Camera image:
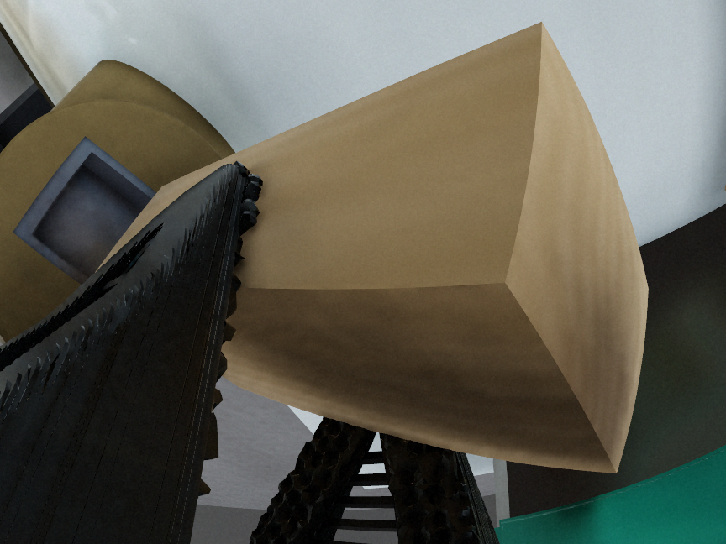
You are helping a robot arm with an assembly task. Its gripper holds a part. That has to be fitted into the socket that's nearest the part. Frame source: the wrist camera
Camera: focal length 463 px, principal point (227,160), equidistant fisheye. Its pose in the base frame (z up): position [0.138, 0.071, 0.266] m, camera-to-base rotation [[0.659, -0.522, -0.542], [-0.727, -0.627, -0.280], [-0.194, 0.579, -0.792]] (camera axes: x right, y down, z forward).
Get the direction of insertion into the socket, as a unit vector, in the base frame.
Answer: [-0.94, 0.00, -0.34]

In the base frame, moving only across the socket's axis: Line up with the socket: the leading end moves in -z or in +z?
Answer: -z

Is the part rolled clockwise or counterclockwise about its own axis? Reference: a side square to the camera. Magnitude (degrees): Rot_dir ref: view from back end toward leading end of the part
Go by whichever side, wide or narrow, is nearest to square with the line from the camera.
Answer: 32 degrees clockwise

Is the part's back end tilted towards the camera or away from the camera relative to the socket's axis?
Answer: towards

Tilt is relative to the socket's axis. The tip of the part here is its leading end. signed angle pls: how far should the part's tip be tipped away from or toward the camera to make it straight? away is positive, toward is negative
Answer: -5°

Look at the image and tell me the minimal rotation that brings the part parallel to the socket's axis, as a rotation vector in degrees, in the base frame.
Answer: [0, 7, 0]

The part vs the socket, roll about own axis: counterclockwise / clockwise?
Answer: clockwise

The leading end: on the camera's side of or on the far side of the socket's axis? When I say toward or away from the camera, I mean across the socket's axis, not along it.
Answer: far side

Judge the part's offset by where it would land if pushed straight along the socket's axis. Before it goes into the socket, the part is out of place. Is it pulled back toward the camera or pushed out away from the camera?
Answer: Pushed out

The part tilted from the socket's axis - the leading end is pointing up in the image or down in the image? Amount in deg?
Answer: 4 degrees up

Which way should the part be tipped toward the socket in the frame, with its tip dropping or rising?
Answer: dropping

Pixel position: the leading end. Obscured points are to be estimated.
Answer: (200,291)

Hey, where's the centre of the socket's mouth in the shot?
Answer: (132,245)

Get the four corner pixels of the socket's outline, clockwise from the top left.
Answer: (91,150), (220,252), (177,337), (29,234)

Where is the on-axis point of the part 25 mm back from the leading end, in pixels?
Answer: (252,295)

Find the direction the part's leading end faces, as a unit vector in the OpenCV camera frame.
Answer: [-0.50, 0.21, 0.84]

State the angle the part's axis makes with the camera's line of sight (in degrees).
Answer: 27

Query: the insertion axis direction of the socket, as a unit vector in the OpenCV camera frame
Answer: [-0.55, 0.30, 0.78]

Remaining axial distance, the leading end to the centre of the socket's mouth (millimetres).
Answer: 20.5 mm

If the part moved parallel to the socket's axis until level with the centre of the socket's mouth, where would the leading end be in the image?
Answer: (165,295)

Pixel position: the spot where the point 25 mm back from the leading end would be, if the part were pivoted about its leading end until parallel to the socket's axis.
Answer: (257,284)
